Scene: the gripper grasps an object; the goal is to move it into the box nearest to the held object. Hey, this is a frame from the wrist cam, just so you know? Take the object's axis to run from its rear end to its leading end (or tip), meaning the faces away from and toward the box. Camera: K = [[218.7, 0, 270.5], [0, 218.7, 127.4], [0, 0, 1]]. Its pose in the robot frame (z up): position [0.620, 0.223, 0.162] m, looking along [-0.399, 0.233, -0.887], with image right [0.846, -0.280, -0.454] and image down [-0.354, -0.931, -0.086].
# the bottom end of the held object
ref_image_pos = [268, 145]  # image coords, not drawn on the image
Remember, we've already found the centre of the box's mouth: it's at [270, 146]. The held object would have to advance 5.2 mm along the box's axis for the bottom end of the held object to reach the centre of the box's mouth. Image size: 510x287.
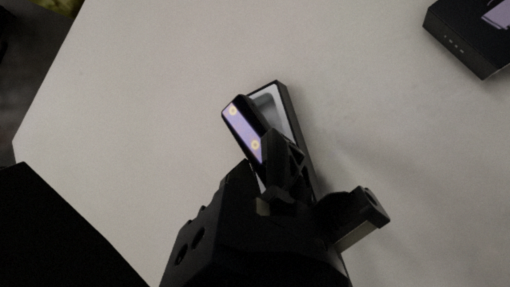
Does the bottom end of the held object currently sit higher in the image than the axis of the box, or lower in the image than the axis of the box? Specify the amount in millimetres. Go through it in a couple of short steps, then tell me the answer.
Leading end at [268, 145], box at [270, 146]
Gap along the axis ≈ 5.2 mm
Pushed straight in, it lands at [271, 146]
Its miss has a component of 0.6 px toward the top of the picture
Scale that way ≈ 1.22 px/mm
Offset = 0.6 / 1.22 = 0.5 mm
Answer: higher, 0.5 mm
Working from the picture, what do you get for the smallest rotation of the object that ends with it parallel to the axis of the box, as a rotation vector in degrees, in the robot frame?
[-3, 1, 0]
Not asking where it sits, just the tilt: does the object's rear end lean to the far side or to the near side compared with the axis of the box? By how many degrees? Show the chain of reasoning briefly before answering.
Leading end at [268, 145]
10 mm back along its center line: [262, 146]
If it were straight, that would be at [261, 145]
The difference has a component of 0.1 px to the near side
At about 1.15 px/mm, that's 0.1 / 1.15 = 0.1 mm
Its rear end leans asin(0.1 / 10) = 1° that way, so its leading end points to the far side
Answer: near side, 1°
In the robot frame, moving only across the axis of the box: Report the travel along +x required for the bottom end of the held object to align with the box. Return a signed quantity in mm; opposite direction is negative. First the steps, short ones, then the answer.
Move toward the bottom of the picture ≈ 0.5 mm, along [-0.34, -0.94, 0.00]
Move to the far side ≈ 0.4 mm, along [-0.94, 0.34, 0.00]
x: 0.5 × -0.34 + 0.4 × -0.94 = -0.5 mm
Answer: -0.5
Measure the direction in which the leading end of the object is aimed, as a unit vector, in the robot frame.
[0.01, 0.06, -1.00]
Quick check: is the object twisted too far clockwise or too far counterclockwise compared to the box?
counterclockwise
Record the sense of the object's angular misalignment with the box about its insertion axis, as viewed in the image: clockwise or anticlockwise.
anticlockwise
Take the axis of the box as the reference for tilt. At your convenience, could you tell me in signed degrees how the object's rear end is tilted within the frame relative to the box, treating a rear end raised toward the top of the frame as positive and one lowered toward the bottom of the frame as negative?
-3°
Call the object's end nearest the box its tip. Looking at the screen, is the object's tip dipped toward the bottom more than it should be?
No
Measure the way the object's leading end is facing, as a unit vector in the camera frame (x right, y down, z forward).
[0.45, 0.03, 0.89]
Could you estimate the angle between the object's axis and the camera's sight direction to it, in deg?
27°
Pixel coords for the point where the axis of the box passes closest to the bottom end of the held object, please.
[267, 146]
